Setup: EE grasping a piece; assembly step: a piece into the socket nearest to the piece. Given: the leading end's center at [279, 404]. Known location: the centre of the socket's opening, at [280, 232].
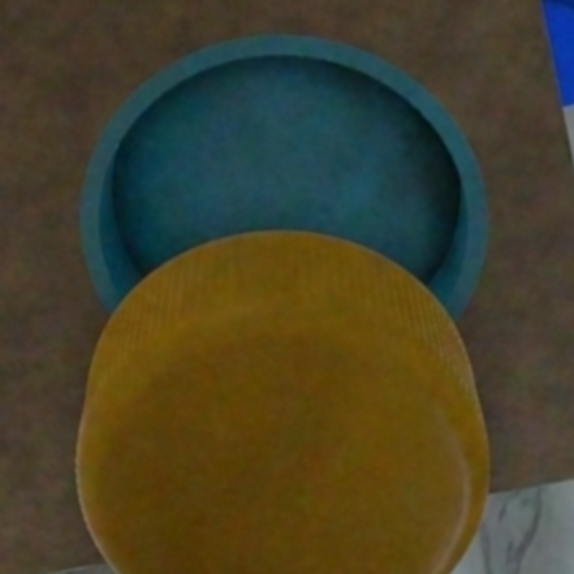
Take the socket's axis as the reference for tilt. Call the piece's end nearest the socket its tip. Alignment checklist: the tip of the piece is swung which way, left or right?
left
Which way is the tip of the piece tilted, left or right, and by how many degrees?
Left, 3 degrees
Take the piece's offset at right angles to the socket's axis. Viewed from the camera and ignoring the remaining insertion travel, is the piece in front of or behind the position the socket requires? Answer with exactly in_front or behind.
behind
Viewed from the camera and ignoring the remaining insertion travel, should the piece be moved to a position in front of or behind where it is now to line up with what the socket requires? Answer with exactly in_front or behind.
in_front
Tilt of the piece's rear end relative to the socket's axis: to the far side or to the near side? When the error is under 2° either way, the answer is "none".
none
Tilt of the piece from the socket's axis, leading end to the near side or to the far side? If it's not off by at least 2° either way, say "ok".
ok
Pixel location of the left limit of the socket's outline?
[98, 216]
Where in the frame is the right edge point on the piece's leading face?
[470, 416]
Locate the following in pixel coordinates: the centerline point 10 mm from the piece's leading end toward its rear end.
[281, 477]
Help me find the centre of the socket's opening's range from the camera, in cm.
11.4 cm
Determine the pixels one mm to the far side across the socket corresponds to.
10.2
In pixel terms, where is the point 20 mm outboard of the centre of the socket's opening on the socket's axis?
[269, 345]
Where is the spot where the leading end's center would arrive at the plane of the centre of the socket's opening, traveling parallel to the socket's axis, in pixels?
[286, 303]
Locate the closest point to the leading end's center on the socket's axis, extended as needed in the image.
[271, 324]
